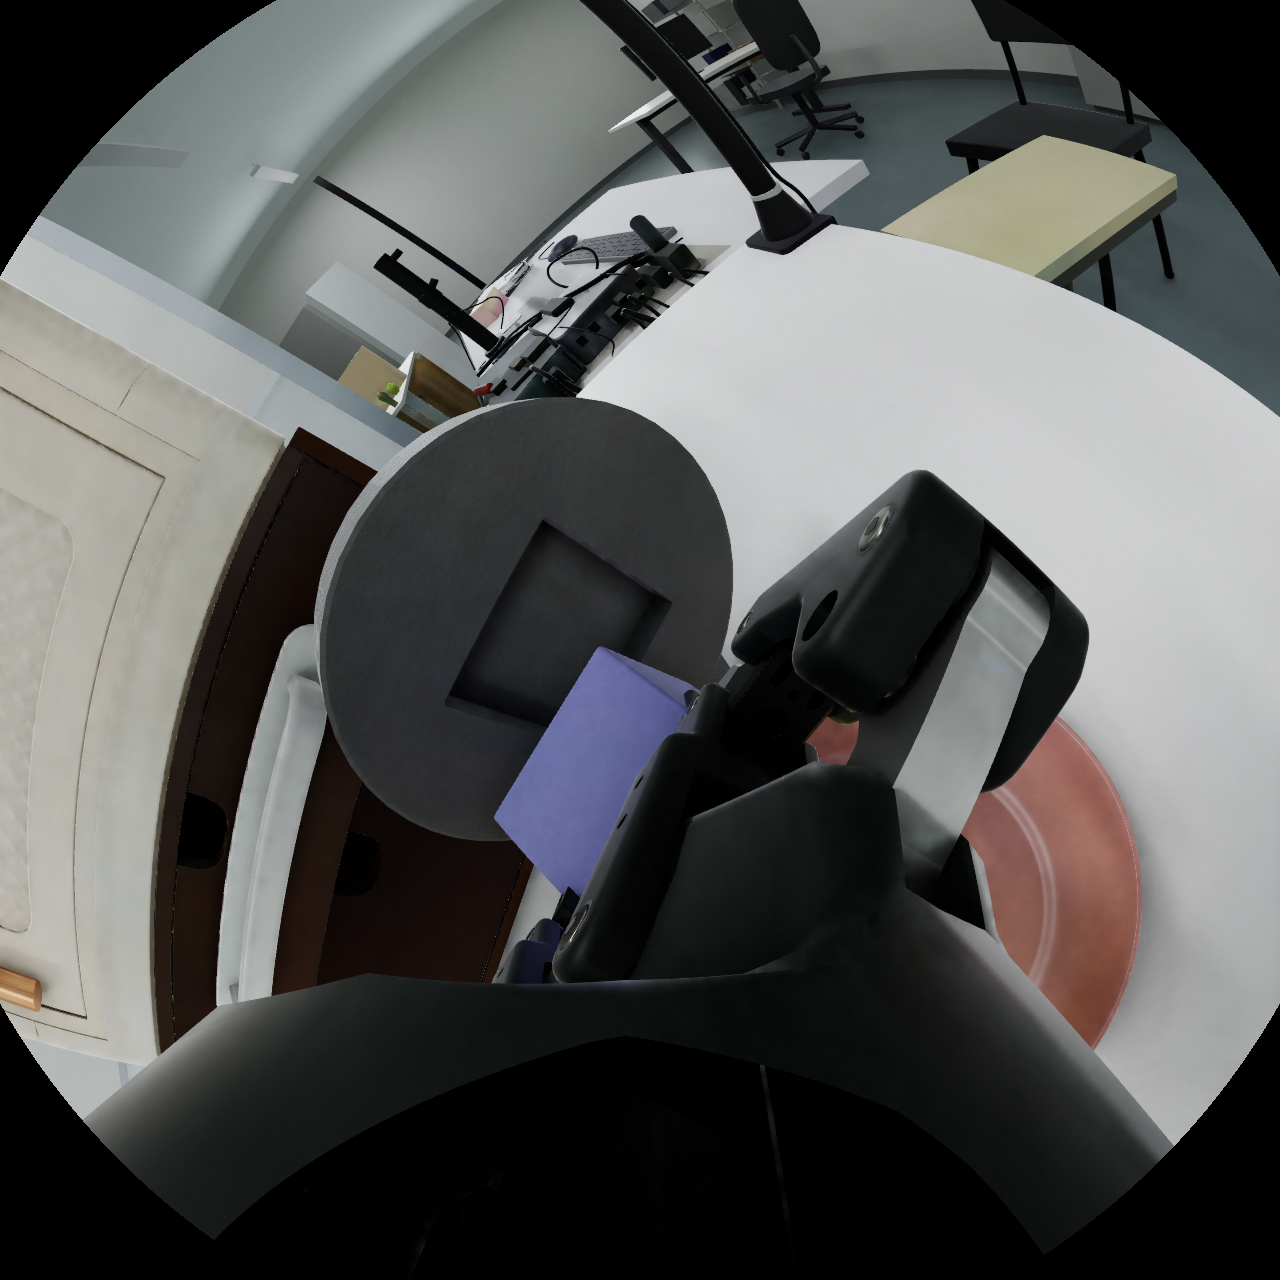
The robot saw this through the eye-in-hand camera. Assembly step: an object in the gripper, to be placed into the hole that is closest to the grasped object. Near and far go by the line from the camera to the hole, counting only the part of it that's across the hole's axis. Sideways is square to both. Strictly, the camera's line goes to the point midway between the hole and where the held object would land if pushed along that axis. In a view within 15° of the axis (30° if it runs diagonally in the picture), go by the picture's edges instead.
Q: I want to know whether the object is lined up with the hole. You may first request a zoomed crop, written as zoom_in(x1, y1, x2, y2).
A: zoom_in(240, 380, 820, 960)
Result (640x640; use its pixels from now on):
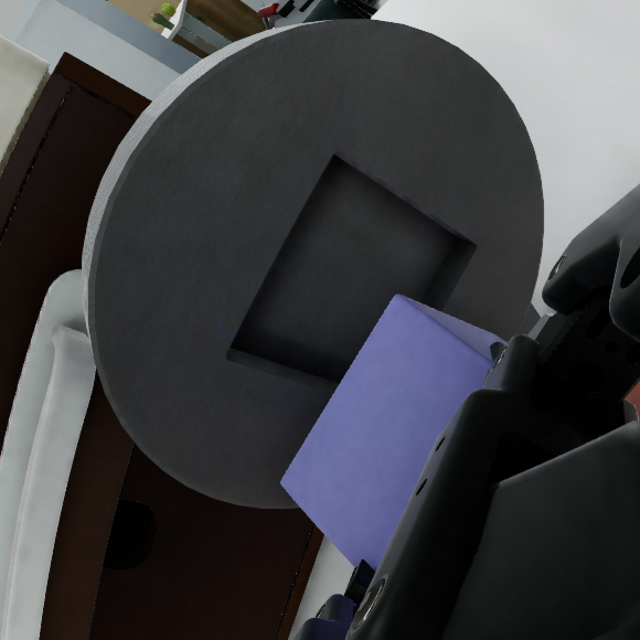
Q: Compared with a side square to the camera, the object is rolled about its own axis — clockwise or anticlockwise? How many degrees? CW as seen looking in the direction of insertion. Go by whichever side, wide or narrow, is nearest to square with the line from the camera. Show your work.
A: Across its leading end, its midline runs from (347, 479) to (452, 315)
Square to the camera, that would run from (330, 476) to (464, 325)
So it's rolled about 18° anticlockwise
Answer: 18° anticlockwise
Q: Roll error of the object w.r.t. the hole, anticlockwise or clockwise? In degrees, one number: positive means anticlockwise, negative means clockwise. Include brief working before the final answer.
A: Across its leading end, its midline runs from (347, 479) to (452, 315)
Matched to the hole, that would run from (346, 479) to (453, 316)
So it's rolled about 1° anticlockwise
Answer: 1
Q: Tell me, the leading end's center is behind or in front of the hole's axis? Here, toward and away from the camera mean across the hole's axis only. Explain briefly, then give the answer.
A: Leading end at (397, 401), hole at (363, 296)
Gap along the axis ≈ 15.1 mm
Pushed straight in, it lands at (369, 377)
Its miss has a component of 55.1 px away from the viewer
Scale that way ≈ 2.55 px/mm
Offset = 55.1 / 2.55 = 21.6 mm
Answer: Behind
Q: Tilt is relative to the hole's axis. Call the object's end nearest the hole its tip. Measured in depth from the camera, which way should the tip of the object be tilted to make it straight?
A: Away from the camera
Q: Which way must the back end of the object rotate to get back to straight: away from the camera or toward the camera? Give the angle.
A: Toward the camera, 14°
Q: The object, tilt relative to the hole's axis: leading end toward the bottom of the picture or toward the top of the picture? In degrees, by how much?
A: 2° up
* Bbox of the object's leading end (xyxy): [277, 290, 494, 482]
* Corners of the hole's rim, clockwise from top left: (336, 149), (478, 245), (387, 408), (224, 358)
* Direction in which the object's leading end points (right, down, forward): [-0.70, -0.48, 0.52]
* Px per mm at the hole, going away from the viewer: 2.8
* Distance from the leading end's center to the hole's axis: 27.9 mm
